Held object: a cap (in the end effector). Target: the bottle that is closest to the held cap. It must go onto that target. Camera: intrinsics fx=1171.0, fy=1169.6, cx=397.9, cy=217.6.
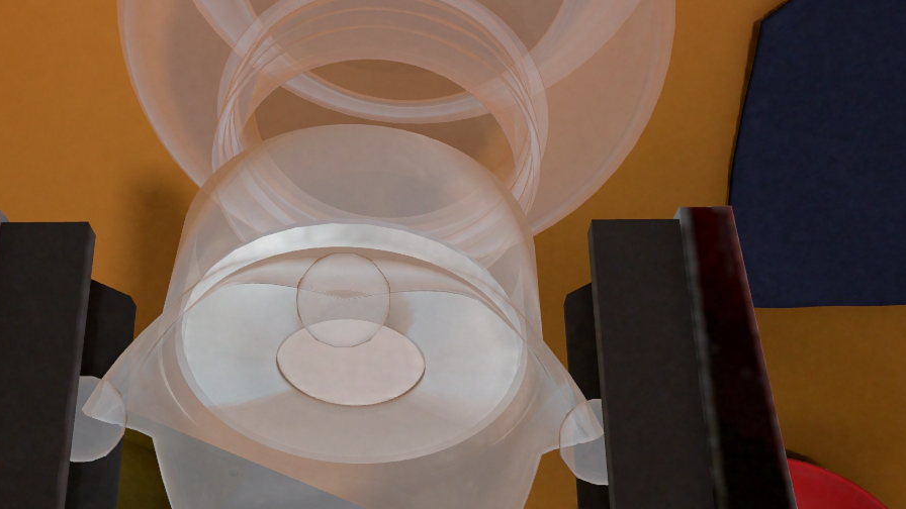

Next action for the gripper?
Tilt the cap's rear end 2° left and 5° closer to the camera, pivoting on its leading end. Move the cap 0.004 m closer to the camera. Then push it straight on.
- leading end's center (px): (358, 262)
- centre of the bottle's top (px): (371, 186)
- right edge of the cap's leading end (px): (531, 280)
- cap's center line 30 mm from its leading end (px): (341, 493)
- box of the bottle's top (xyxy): [212, 44, 533, 306]
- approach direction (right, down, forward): [0.06, -0.61, 0.79]
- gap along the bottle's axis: 0.009 m
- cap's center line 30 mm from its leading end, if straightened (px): (329, 475)
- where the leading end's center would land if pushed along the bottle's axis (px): (365, 212)
